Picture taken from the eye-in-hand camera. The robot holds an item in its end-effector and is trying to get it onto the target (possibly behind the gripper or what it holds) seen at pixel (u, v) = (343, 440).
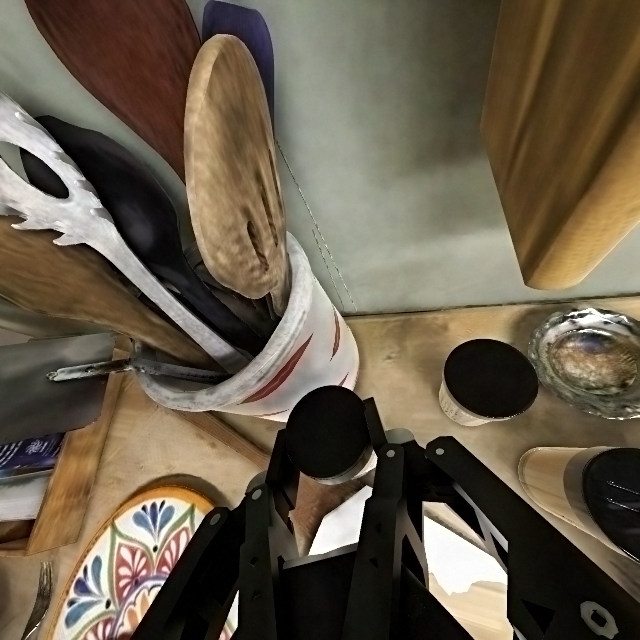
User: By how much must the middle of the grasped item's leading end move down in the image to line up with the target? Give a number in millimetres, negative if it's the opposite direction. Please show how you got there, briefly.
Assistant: Leading end at [332, 434], target at [343, 440]
Gap along the axis ≈ 35.0 mm
Pushed straight on, it lands at [347, 435]
Its miss has a component of 4.8 px up in the image
Scale that way ≈ 1.56 px/mm
Offset = 4.8 / 1.56 = 3.1 mm
Final answer: +3.1
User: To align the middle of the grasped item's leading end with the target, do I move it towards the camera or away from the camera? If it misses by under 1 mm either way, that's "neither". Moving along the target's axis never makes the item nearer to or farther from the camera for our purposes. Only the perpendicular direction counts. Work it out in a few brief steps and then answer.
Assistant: Leading end at [332, 434], target at [343, 440]
Gap along the axis ≈ 35.0 mm
Pushed straight on, it lands at [347, 435]
Its miss has a component of 4.1 px towards the camera
Scale that way ≈ 1.38 px/mm
Offset = 4.1 / 1.38 = 3.0 mm
Final answer: Away
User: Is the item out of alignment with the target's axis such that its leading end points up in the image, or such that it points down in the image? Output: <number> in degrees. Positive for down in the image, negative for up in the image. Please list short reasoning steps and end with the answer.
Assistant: Leading end at [332, 434]
10 mm back along its center line: [326, 427]
If it were straight, that would be at [327, 433]
The difference has a component of 5.8 px up in the image
At about 1.94 px/mm, that's 5.8 / 1.94 = 3.0 mm
Its rear end leans asin(3.0 / 10) = 17° that way, so its leading end points down in the image
Final answer: +17
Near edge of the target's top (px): [376, 442]
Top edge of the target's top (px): [344, 405]
